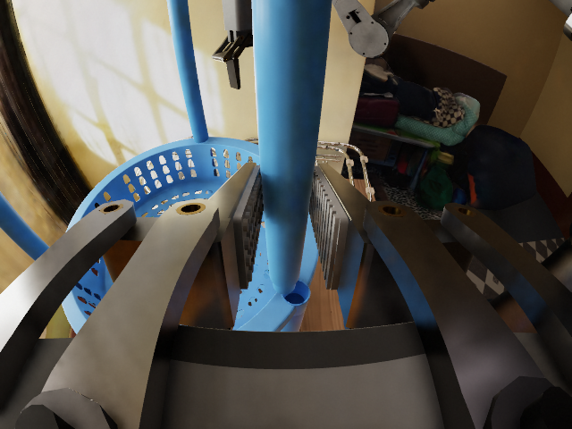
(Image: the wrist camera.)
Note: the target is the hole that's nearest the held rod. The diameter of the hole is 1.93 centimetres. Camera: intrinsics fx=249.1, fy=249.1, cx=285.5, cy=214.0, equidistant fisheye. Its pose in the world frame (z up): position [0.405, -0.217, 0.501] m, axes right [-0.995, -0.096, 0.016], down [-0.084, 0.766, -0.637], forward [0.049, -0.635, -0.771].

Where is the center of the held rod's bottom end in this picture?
[284, 284]
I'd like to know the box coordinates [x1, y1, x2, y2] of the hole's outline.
[282, 280, 308, 304]
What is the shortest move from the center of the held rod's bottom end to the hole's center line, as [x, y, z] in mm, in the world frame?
[-9.2, 4.7, 0.0]
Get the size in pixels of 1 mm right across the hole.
1.3
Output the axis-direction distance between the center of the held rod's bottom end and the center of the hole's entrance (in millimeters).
2
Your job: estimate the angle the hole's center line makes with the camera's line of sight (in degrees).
22
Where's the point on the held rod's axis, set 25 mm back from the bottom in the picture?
[284, 269]
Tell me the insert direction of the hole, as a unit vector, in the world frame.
[0.00, 0.00, -1.00]
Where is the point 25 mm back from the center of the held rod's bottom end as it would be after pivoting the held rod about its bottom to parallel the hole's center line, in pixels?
[284, 269]
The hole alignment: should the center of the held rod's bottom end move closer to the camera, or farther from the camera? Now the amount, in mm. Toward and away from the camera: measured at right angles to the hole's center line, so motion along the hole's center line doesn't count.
5 mm closer
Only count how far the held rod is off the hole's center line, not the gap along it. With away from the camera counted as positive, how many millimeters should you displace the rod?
-5 mm
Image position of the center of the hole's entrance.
[295, 292]
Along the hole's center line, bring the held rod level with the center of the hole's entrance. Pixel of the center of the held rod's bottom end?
[284, 285]
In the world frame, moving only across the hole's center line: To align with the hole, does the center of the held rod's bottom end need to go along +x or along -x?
-x
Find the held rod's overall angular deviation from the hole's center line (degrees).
0
